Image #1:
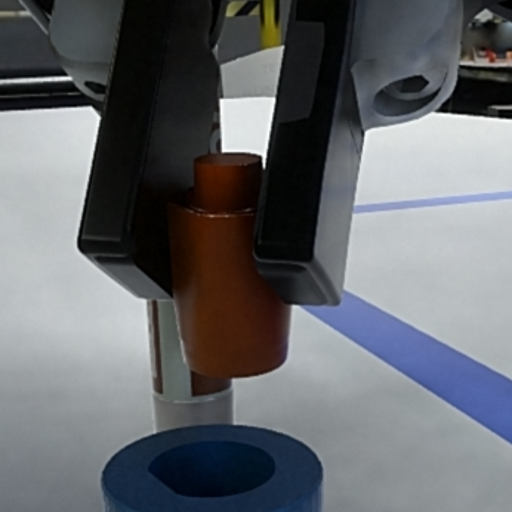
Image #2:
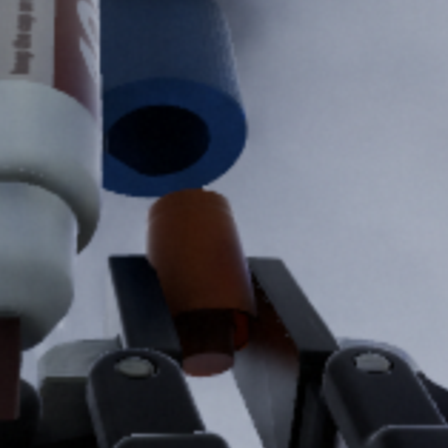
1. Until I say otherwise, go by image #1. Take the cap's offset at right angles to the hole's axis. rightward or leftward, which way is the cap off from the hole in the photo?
rightward

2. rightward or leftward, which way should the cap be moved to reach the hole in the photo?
leftward

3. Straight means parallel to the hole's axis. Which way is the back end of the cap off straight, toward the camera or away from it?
Toward the camera, by 5°.
